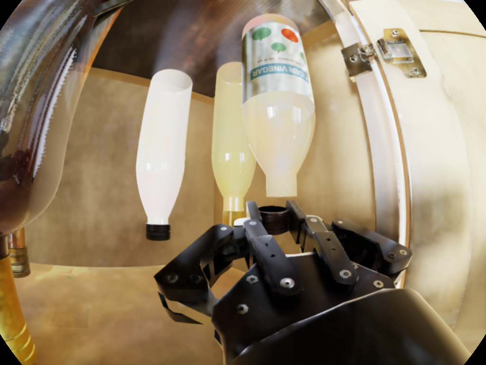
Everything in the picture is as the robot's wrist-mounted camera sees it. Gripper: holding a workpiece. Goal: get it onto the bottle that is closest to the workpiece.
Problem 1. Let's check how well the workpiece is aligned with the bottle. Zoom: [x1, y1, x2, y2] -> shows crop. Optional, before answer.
[220, 180, 320, 280]
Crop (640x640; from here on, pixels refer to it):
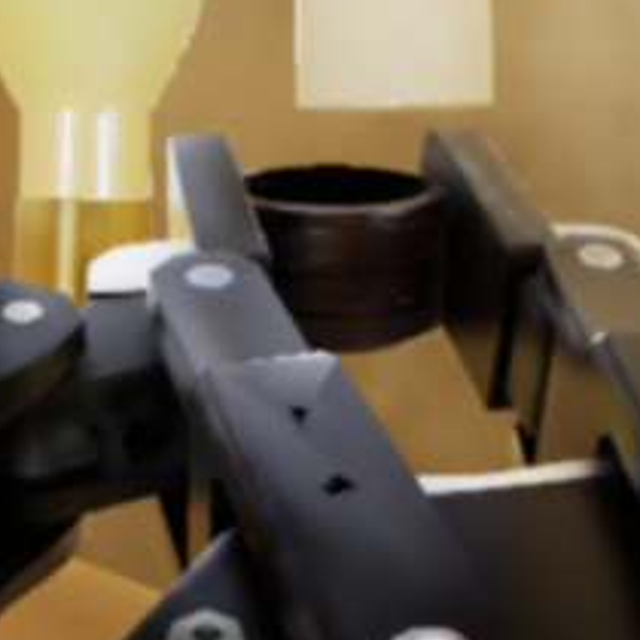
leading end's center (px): (333, 184)
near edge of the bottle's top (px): (397, 98)
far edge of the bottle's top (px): (392, 111)
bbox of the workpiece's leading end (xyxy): [218, 162, 448, 211]
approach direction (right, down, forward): [0.00, -0.99, 0.13]
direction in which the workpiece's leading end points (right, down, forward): [-0.01, -1.00, -0.08]
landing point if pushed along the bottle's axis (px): (332, 107)
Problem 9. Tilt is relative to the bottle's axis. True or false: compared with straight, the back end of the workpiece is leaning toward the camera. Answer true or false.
false
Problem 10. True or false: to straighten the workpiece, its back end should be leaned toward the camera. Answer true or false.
true
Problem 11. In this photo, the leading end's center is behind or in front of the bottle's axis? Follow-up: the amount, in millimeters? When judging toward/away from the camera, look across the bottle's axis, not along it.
Hard to tell from this view: somewhere between 2.0 mm in front and 22.0 mm behind. I'd look again from closer, or from another side.
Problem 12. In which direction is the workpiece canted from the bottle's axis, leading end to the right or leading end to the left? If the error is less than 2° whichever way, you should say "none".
none
